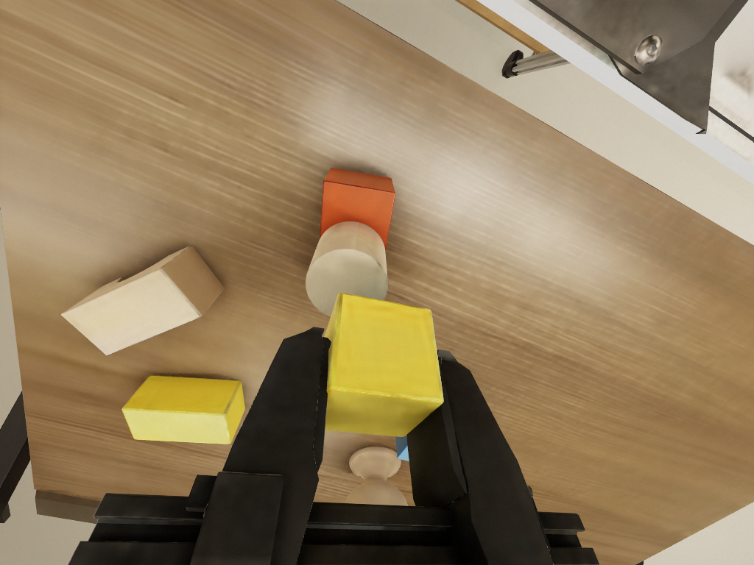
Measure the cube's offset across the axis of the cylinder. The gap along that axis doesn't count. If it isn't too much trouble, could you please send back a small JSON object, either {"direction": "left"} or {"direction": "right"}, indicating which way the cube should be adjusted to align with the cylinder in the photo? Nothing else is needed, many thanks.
{"direction": "left"}
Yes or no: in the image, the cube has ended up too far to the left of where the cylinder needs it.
No
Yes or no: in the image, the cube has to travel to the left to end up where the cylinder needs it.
Yes
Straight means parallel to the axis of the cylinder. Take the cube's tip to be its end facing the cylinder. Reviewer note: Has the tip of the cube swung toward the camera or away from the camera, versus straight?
The tip has swung 18° toward the camera.
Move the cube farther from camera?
No
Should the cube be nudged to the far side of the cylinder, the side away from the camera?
No
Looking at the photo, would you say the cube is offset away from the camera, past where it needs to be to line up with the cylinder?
Yes
